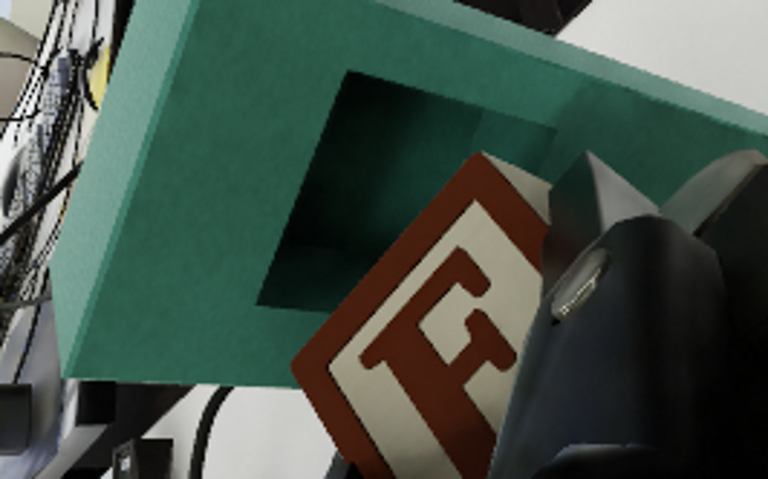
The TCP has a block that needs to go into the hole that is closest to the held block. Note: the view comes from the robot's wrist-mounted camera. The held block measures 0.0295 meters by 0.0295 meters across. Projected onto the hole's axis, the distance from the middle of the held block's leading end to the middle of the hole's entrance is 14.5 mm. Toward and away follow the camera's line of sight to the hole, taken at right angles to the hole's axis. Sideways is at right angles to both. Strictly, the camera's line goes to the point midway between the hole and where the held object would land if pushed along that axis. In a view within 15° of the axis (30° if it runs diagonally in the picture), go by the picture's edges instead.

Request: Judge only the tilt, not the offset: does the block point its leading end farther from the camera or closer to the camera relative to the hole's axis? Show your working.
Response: Leading end at (459, 277)
10 mm back along its center line: (511, 344)
If it were straight, that would be at (500, 328)
The difference has a component of 23.1 px farther from the camera
At about 6.64 px/mm, that's 23.1 / 6.64 = 3.5 mm
Its rear end leans asin(3.5 / 10) = 20° that way, so its leading end points closer to the camera
=> Closer

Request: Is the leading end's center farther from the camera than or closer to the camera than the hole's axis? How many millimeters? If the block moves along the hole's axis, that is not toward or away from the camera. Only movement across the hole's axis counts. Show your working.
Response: Leading end at (459, 277), hole at (414, 212)
Gap along the axis ≈ 14.5 mm
Pushed straight in, it lands at (410, 216)
Its miss has a component of 0.6 px farther from the camera
Scale that way ≈ 6.41 px/mm
Offset = 0.6 / 6.41 = 0.1 mm
=> 0.1 mm farther

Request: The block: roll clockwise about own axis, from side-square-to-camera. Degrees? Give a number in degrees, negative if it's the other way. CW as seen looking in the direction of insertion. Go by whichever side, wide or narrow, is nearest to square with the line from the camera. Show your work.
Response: Across its leading end, its midline runs from (376, 370) to (547, 180)
Square to the camera, that would run from (353, 363) to (562, 195)
So it's rolled about 20° counterclockwise
=> -20

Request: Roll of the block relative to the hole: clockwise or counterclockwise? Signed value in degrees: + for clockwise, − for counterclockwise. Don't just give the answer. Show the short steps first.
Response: Across its leading end, its midline runs from (376, 370) to (547, 180)
Matched to the hole, that would run from (398, 369) to (527, 176)
So it's rolled about 15° clockwise
=> 15
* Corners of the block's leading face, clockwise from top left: (476, 146), (601, 206), (447, 375), (285, 364)
